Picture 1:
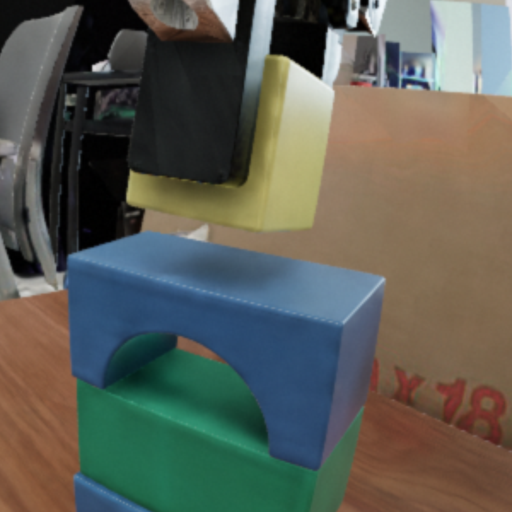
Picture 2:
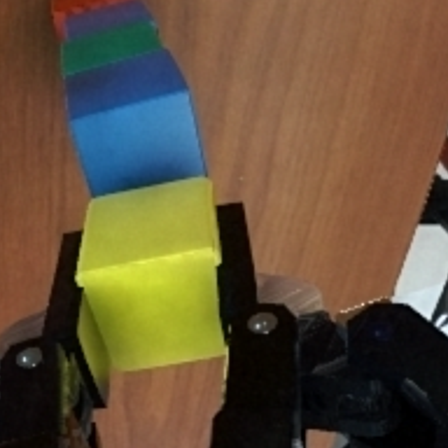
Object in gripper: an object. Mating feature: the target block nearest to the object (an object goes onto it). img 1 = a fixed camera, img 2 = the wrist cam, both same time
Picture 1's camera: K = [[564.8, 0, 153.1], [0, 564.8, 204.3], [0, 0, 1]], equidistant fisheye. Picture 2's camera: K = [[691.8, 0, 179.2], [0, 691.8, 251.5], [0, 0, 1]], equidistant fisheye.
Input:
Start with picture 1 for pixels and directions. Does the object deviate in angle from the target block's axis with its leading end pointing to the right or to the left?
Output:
left
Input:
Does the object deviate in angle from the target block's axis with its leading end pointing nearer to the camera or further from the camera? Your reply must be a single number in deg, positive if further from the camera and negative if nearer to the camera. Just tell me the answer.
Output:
-7
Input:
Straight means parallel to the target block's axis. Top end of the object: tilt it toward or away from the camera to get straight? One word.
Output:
toward
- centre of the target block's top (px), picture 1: (223, 265)
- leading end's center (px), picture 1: (222, 218)
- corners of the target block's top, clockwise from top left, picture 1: (64, 254), (147, 229), (386, 274), (342, 323)
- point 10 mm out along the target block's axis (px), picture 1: (225, 217)
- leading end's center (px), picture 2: (163, 235)
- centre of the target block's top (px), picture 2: (156, 211)
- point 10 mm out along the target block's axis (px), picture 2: (163, 233)
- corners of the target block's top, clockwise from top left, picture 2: (66, 122), (190, 88), (231, 284), (129, 313)
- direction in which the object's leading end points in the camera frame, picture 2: [-0.01, -0.58, 0.81]
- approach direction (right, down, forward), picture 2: [-0.19, -0.58, 0.79]
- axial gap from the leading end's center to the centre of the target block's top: 9.6 mm
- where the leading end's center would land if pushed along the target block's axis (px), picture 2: (156, 213)
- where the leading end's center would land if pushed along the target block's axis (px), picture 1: (220, 265)
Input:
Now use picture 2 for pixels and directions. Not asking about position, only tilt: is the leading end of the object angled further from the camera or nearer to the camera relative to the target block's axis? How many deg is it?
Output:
further, 3°
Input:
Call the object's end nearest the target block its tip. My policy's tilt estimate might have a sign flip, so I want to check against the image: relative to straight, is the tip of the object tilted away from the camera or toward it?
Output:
The tip is tilted away from the camera.
